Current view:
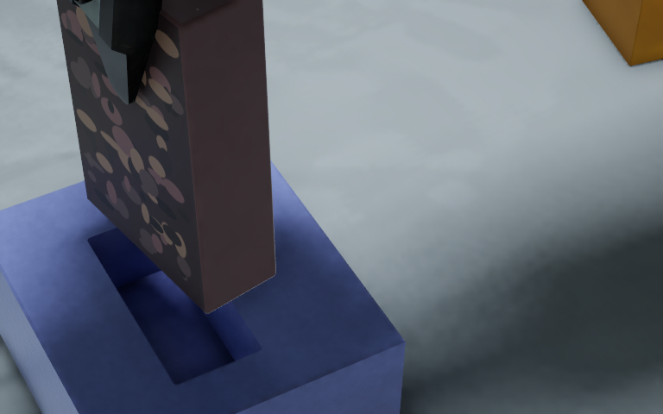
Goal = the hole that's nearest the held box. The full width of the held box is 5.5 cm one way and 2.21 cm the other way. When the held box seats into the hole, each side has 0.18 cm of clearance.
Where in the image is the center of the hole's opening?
(172, 292)

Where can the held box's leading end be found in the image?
(179, 236)

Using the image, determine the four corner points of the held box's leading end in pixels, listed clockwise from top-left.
(86, 199), (154, 163), (277, 275), (207, 316)

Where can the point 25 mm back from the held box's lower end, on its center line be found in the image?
(172, 164)

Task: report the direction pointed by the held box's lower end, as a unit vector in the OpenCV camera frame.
[0.01, 0.73, 0.69]

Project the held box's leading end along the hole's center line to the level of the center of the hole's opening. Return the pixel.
(184, 301)

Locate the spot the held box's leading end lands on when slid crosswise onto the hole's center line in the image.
(167, 227)

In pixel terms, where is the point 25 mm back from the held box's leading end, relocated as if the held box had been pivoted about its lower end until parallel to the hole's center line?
(174, 167)

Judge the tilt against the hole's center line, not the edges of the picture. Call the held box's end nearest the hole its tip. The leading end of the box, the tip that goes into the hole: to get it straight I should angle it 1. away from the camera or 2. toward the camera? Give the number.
1

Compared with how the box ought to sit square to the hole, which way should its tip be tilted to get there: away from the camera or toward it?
Away from the camera

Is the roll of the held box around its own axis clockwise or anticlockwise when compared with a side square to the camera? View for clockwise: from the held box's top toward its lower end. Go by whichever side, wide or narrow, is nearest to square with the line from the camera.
anticlockwise

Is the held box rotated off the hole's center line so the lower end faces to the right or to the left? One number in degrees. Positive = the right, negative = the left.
1

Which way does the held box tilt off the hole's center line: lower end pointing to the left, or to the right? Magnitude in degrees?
1° right

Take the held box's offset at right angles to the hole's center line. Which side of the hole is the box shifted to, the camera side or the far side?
The camera side, 3.5 mm.

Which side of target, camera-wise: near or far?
Near.

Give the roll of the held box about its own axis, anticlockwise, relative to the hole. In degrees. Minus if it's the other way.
10

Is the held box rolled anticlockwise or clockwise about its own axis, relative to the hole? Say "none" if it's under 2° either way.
anticlockwise

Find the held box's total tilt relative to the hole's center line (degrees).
3
